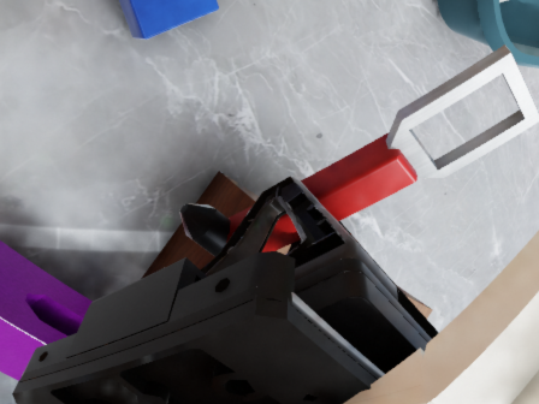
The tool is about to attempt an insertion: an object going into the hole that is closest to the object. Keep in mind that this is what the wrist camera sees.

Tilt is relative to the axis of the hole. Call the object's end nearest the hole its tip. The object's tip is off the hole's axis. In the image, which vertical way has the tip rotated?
Up
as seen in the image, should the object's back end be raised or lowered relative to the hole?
it should be raised.
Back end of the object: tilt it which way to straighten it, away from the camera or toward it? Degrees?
Away from the camera, 7°
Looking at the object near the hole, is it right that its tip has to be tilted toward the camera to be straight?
Yes
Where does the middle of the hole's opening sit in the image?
[70, 323]
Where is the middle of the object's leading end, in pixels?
[215, 250]
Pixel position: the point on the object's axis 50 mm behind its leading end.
[326, 197]
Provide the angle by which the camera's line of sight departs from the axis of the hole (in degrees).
44 degrees
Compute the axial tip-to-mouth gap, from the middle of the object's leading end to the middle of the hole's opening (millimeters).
88.3 mm
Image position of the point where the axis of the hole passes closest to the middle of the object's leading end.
[206, 236]
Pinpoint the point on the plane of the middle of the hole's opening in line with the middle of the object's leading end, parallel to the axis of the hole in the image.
[78, 335]
